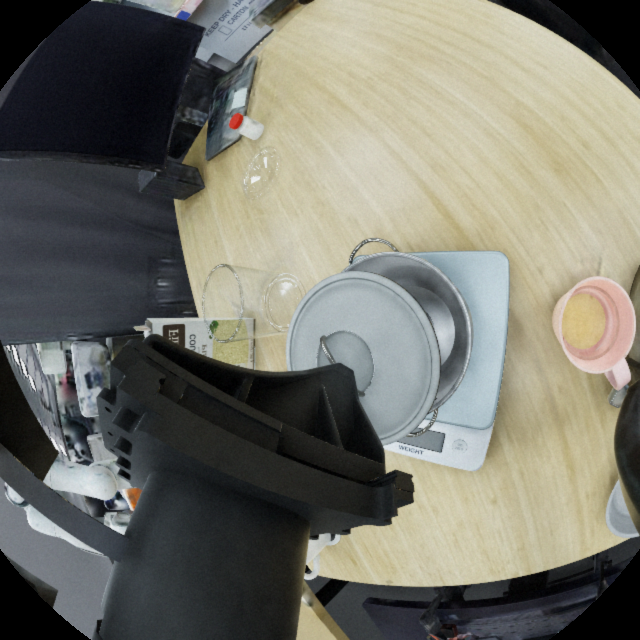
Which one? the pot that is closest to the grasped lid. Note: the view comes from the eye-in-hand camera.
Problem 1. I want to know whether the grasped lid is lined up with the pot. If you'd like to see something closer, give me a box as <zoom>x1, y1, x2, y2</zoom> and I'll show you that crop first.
<zoom>120, 180, 500, 560</zoom>
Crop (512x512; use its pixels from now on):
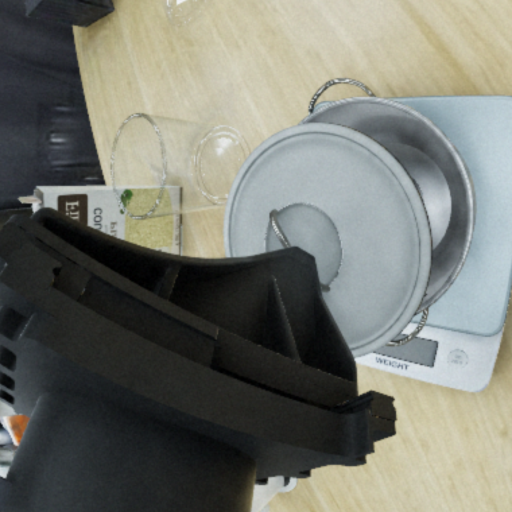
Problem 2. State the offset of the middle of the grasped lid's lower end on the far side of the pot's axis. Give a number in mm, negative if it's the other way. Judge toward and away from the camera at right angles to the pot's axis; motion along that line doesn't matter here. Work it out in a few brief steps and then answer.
Leading end at (313, 245), pot at (355, 214)
Gap along the axis ≈ 16.4 mm
Pushed straight on, it lands at (329, 240)
Its miss has a component of 32.3 px away from the camera
Scale that way ≈ 1.68 px/mm
Offset = 32.3 / 1.68 = 19.2 mm
So: +19.2
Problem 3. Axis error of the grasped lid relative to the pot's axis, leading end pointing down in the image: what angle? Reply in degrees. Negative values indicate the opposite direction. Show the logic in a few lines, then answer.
Leading end at (313, 245)
10 mm back along its center line: (302, 248)
If it were straight, that would be at (303, 248)
The difference has a component of 0.3 px up in the image
At about 2.08 px/mm, that's 0.3 / 2.08 = 0.1 mm
Its rear end leans asin(0.1 / 10) = 1° that way, so its leading end points down in the image
So: +1
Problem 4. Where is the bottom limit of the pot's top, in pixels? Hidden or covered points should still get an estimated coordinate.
(386, 325)
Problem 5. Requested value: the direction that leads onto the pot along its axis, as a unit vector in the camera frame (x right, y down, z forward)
[0.62, -0.04, 0.79]
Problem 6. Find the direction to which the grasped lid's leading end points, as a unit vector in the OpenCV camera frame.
[0.63, -0.04, 0.78]
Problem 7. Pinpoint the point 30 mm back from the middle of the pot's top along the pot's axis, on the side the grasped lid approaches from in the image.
(327, 221)
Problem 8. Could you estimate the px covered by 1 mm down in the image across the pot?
1.9
